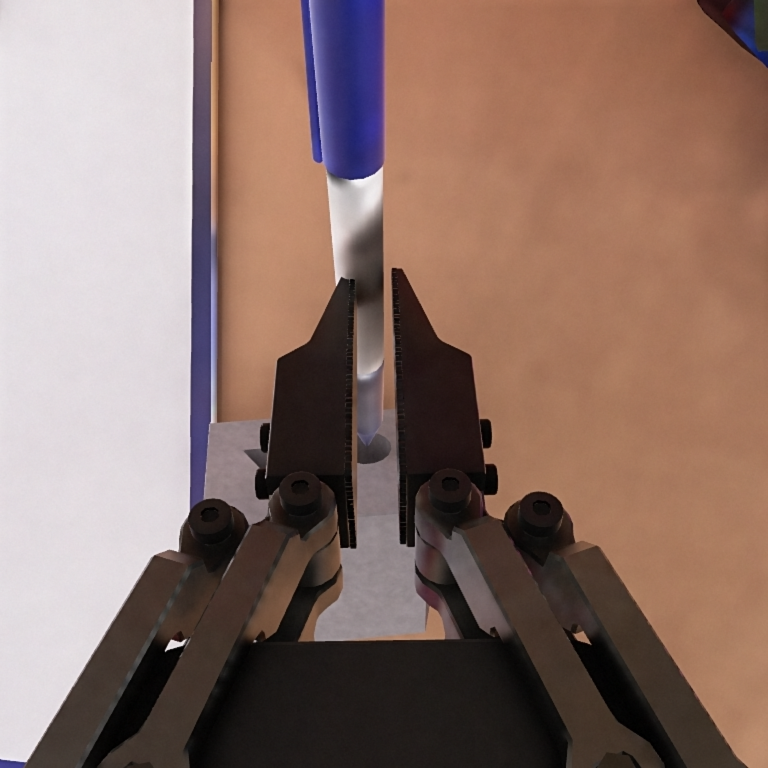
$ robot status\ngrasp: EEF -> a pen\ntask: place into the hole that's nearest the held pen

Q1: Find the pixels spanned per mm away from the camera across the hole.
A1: 2.2
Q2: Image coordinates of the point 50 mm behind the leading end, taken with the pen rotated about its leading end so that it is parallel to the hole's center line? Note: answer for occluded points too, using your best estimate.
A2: (361, 287)
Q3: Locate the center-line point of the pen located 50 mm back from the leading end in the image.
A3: (362, 350)
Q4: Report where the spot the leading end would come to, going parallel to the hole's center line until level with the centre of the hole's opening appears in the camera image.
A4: (367, 447)
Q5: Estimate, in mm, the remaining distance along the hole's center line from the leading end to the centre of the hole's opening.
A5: 2 mm
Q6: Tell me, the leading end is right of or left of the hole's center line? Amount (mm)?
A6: 0 mm
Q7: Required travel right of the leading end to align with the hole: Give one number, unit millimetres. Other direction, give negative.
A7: 0
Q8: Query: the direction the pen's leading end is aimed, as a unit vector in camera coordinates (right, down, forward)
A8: [0.00, 0.49, 0.87]
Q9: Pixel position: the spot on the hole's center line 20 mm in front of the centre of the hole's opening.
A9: (364, 390)
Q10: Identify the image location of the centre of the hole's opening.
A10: (366, 447)
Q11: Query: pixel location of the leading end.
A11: (367, 443)
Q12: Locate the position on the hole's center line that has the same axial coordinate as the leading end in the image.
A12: (366, 443)
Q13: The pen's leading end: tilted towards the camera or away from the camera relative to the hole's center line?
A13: Away
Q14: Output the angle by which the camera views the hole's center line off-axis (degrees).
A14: 51 degrees
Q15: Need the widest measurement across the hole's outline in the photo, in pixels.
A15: 50 px
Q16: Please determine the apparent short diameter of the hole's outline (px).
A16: 31 px
